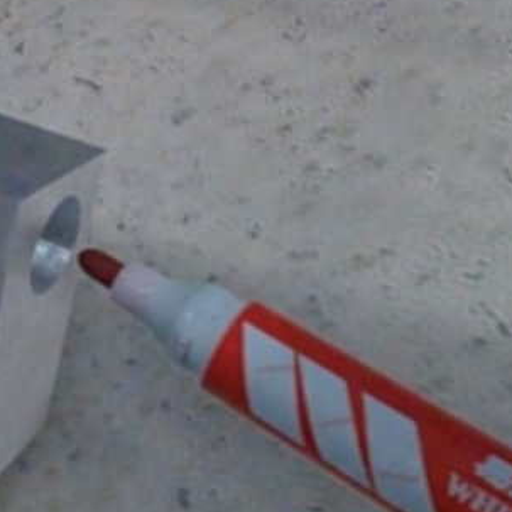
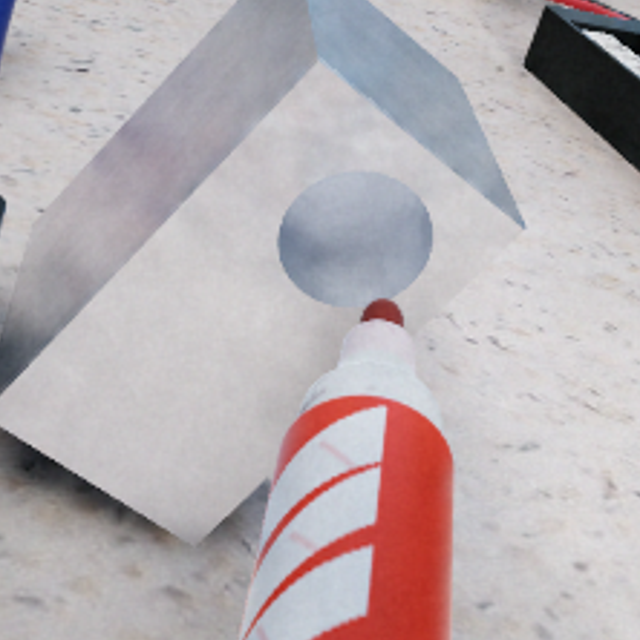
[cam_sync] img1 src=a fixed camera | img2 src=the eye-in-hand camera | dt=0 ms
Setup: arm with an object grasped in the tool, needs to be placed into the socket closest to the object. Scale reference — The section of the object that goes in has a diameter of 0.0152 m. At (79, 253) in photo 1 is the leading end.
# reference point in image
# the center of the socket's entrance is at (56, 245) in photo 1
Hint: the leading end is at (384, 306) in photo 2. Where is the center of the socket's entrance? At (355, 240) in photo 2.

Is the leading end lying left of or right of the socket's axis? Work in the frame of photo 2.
right

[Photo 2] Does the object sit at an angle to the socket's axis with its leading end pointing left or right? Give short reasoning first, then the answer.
Leading end at (384, 306)
30 mm back along its center line: (362, 495)
If it were straight, that would be at (425, 496)
The difference has a component of 61.3 px left
At about 12.0 px/mm, that's 61.3 / 12.0 = 5.1 mm
Its rear end leans asin(5.1 / 30) = 10° that way, so its leading end points right
Final answer: right

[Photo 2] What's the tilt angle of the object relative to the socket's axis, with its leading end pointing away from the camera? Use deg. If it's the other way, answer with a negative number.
2

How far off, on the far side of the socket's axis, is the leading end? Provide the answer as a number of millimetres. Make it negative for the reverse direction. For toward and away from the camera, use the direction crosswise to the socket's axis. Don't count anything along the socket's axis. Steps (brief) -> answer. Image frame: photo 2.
Photo 2: leading end at (384, 306), socket at (355, 240)
Photo 1: leading end at (79, 253), socket at (56, 245)
Let g be the gap along the axis, d the offset away from photo 2's camera, and s the offset to the right in photo 2
s ≈ 1.5 mm
In photo 2 it looks 7.3 mm out along the axis: 0.49 g + 0.87 d - 0.01 s = 7.3
In photo 1 it looks 3.8 mm out along the axis: 0.95 g + 0.32 d + 0.06 s = 3.8
Solving: g = 1.3 mm, d = 7.7 mm
Final answer: 7.7
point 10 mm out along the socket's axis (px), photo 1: (116, 269)
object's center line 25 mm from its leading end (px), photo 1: (220, 340)
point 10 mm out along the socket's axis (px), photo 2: (365, 291)
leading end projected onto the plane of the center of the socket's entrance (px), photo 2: (382, 298)
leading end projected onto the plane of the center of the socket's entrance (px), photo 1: (71, 250)
